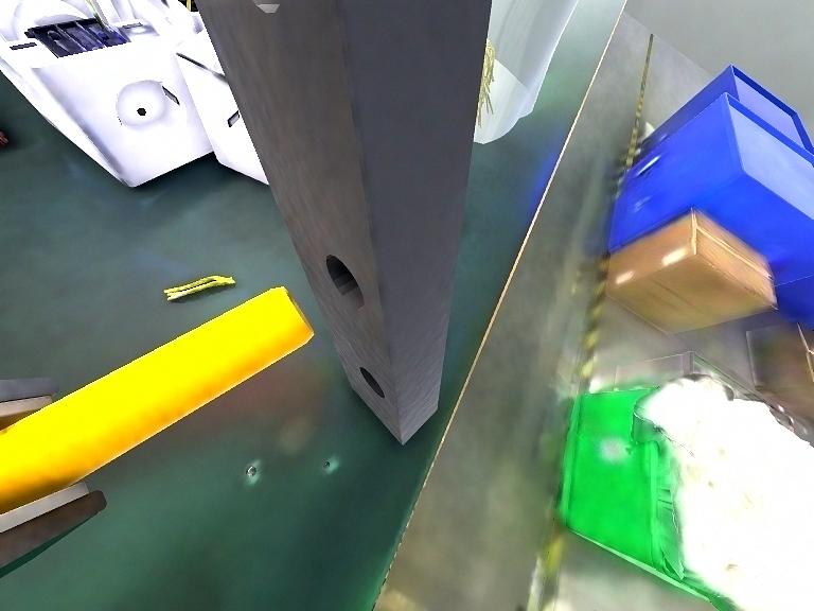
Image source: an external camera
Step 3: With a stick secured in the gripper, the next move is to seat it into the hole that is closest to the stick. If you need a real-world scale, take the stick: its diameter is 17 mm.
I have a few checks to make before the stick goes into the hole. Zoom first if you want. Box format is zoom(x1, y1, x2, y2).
zoom(20, 70, 480, 530)
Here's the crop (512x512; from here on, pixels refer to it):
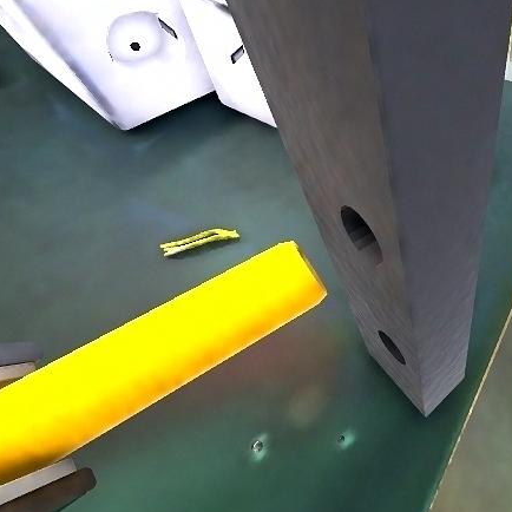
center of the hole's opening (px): [361, 237]
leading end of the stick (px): [310, 267]
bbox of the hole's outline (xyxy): [340, 205, 383, 266]
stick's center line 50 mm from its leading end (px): [81, 396]
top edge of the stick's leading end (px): [292, 239]
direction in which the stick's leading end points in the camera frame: [0.82, -0.51, 0.27]
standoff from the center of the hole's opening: 14.4 mm
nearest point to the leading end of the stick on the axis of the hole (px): [311, 266]
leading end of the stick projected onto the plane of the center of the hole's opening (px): [359, 239]

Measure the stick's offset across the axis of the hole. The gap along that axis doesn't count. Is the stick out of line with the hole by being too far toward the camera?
No

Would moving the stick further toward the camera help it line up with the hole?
Yes

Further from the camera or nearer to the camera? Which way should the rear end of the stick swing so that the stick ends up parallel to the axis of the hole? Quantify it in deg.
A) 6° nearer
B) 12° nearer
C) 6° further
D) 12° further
B

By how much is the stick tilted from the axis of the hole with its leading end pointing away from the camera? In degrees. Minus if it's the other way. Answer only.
-12
